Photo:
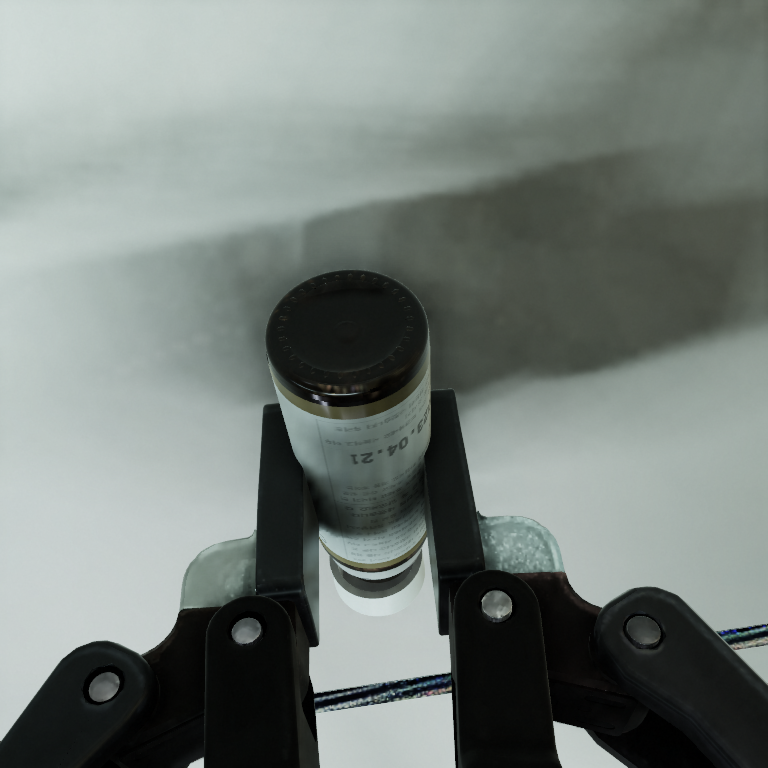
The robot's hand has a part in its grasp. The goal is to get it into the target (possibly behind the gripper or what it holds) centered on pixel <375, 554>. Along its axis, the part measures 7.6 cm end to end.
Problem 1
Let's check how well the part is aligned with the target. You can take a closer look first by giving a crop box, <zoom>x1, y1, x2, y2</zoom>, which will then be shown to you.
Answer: <zoom>160, 300, 510, 650</zoom>
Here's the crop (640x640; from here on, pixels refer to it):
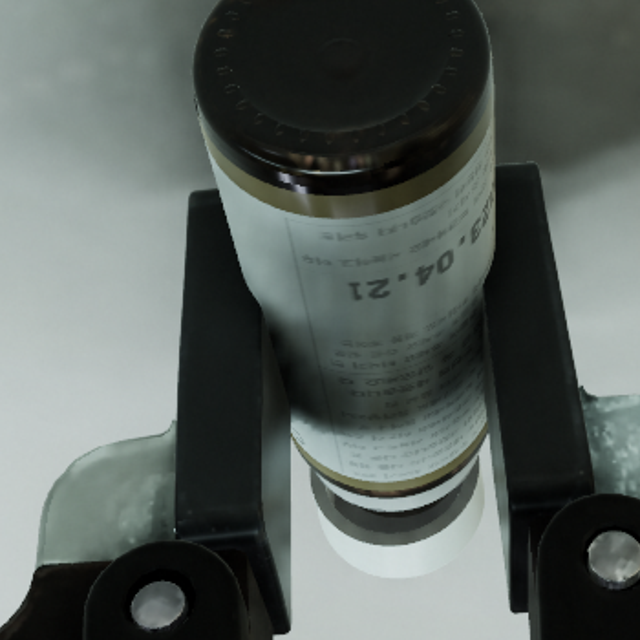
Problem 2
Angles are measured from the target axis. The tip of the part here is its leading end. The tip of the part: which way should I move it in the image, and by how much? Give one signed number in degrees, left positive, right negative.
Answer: -2°
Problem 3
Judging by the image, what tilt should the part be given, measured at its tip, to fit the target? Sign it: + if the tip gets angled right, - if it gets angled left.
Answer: 2°
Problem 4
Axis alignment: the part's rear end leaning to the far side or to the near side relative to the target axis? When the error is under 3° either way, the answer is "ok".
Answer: near side
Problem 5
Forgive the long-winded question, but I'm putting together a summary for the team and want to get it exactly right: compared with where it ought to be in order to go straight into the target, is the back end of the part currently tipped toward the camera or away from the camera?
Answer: Toward
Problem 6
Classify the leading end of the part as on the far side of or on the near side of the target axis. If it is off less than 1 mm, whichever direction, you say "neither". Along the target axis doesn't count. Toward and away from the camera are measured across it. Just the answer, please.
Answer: near side
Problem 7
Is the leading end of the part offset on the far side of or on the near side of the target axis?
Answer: near side
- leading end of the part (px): (397, 454)
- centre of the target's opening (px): (394, 465)
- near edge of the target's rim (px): (408, 531)
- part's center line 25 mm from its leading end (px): (383, 357)
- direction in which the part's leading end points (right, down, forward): [0.05, 0.59, 0.80]
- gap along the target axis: 5.5 mm
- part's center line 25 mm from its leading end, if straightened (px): (374, 342)
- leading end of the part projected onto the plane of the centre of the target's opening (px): (402, 475)
